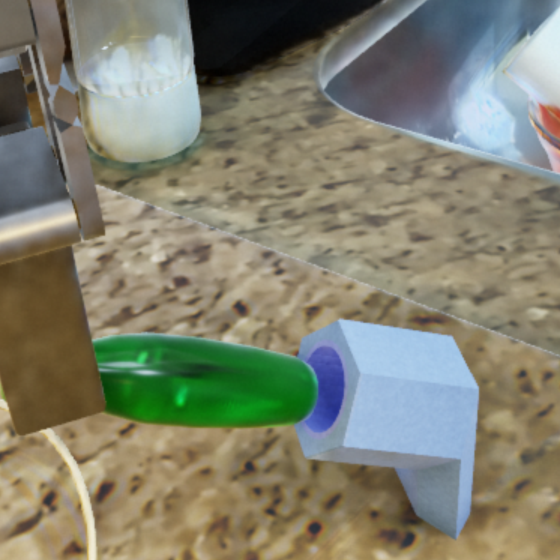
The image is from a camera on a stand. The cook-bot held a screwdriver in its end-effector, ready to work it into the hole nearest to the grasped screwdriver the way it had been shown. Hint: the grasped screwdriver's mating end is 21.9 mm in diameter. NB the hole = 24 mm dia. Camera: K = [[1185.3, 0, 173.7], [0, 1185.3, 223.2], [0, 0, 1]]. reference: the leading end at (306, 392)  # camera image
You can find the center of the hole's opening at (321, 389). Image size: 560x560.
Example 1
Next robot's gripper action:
Swing the screwdriver's tail end 5.3° away from the camera, pivoting on its leading end. Shift the screwdriver 1.5 mm up in the image and 3.0 mm away from the camera. Then push it straight in.
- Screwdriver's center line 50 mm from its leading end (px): (143, 377)
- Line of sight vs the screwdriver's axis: 55.2°
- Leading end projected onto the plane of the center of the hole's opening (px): (326, 395)
